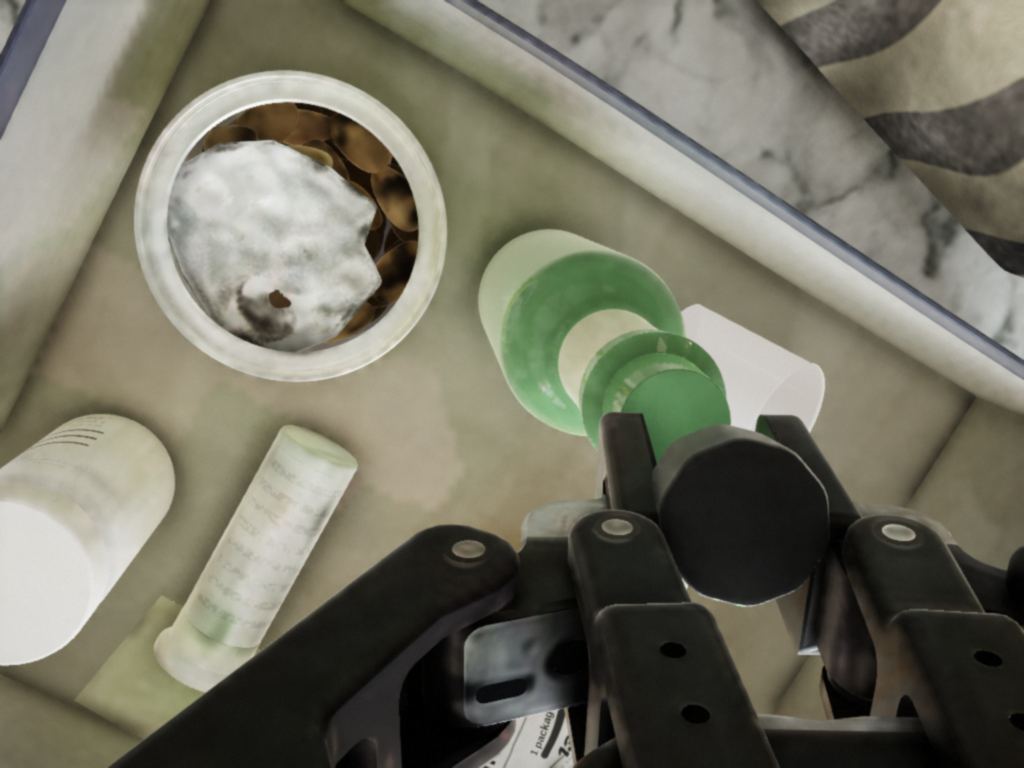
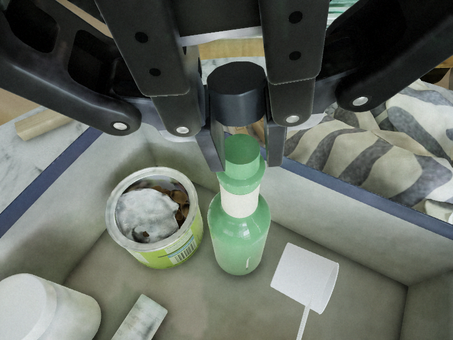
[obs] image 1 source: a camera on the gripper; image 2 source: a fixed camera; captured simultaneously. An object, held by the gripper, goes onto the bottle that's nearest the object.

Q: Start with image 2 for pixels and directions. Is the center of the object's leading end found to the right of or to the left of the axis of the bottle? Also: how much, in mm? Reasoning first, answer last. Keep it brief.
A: Leading end at [239, 109], bottle at [240, 148]
Gap along the axis ≈ 30.7 mm
Pushed straight on, it lands at [239, 154]
Its miss has a component of 1.0 px to the left
Scale that way ≈ 1.99 px/mm
Offset = 1.0 / 1.99 = 0.5 mm
So: 0.5 mm left

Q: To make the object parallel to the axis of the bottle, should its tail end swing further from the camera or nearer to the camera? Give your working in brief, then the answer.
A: Leading end at [239, 109]
10 mm back along its center line: [236, 88]
If it were straight, that would be at [239, 89]
The difference has a component of 1.9 px further from the camera
At about 1.79 px/mm, that's 1.9 / 1.79 = 1.1 mm
Its tail end leans asin(1.1 / 10) = 6° that way, so its leading end points nearer to the camera
So: Nearer

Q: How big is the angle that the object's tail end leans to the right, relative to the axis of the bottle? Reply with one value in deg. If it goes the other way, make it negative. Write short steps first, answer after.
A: Leading end at [239, 109]
10 mm back along its center line: [236, 88]
If it were straight, that would be at [239, 89]
The difference has a component of 3.2 px to the left
At about 2.64 px/mm, that's 3.2 / 2.64 = 1.2 mm
Its tail end leans asin(1.2 / 10) = 7° that way, so its leading end points to the right
So: -7

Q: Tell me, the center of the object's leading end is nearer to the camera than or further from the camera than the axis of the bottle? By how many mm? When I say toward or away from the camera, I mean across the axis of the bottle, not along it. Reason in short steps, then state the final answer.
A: Image 2: leading end at [239, 109], bottle at [240, 148]
Image 1: leading end at [722, 501], bottle at [675, 425]
Let g be the gap along the axis, d the offset away from image 2's camera, and s the offset to the right in image 2
s ≈ -0.5 mm
In image 2 it looks 16.0 mm out along the axis: 0.61 g + 0.79 d = 16.0
In image 1 it looks 12.5 mm out along the axis: 0.35 g - 0.62 d + 0.7 s = 12.5
Solving: g = 30.7 mm, d = -3.4 mm
So: 3.4 mm nearer
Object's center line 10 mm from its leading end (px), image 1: [736, 517]
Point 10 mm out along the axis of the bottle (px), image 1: [690, 440]
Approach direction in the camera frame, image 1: [-0.09, -0.21, 0.97]
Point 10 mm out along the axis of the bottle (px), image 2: [240, 135]
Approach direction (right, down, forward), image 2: [0.03, 0.55, 0.84]
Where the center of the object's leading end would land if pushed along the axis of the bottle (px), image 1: [670, 444]
